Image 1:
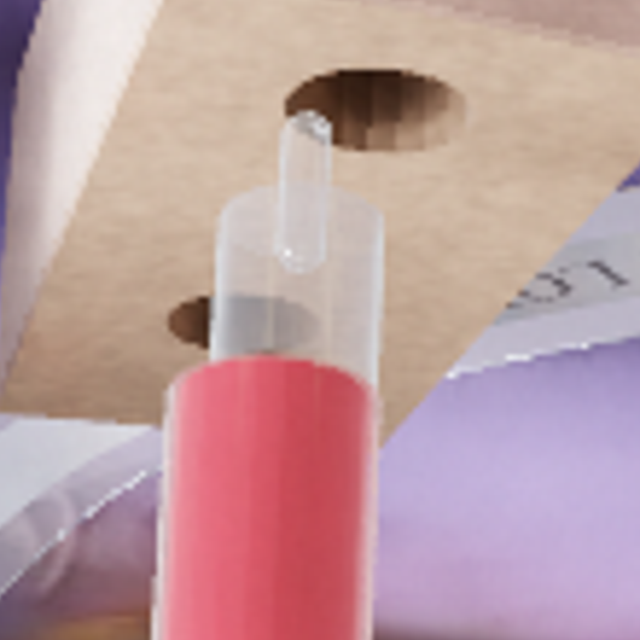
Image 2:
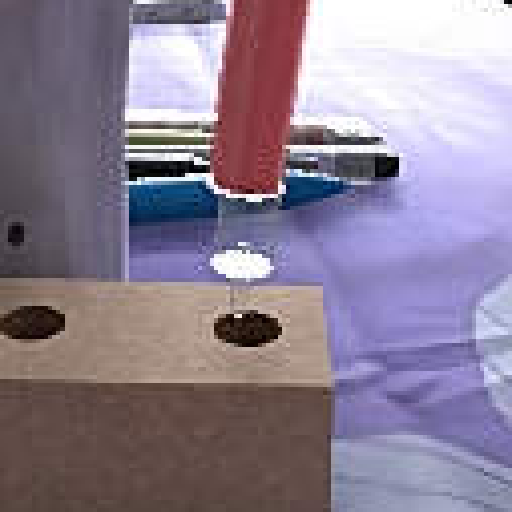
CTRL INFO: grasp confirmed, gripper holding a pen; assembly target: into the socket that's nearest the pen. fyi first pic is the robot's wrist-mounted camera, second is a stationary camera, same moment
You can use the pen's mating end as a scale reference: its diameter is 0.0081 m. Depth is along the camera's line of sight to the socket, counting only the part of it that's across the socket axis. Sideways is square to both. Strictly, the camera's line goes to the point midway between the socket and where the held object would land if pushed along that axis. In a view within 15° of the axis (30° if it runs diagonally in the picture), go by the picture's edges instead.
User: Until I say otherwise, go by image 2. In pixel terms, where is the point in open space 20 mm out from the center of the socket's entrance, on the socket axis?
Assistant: (251,189)
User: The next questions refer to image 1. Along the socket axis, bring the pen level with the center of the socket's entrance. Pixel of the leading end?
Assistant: (308,113)
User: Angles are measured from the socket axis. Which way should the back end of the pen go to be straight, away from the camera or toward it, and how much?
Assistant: Away from the camera, 4.4 degrees.
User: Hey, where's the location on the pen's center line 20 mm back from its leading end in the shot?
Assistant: (292,414)
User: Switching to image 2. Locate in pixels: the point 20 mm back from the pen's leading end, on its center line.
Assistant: (252,177)
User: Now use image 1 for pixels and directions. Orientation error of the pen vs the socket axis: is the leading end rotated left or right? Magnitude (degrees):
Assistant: Left, 0.1°
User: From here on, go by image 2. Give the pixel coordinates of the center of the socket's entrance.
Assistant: (247,328)
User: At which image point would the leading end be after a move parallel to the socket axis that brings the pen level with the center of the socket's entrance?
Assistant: (237,316)
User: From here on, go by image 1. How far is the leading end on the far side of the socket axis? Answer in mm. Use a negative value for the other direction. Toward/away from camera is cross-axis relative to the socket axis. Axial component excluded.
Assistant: +1
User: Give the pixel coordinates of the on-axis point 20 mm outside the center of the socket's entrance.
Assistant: (365,423)
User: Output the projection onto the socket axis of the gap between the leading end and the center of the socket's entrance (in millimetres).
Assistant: 0 mm
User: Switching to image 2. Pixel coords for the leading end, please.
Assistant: (237,315)
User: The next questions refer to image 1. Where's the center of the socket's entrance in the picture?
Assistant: (379,112)
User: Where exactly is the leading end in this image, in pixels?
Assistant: (308,115)
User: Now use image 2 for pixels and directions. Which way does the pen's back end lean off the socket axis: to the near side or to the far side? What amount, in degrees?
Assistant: Far side, 1.0°
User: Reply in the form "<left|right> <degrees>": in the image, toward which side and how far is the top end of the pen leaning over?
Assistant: right 4.3
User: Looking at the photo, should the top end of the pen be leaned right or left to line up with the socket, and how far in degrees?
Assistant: Left, 4.3°
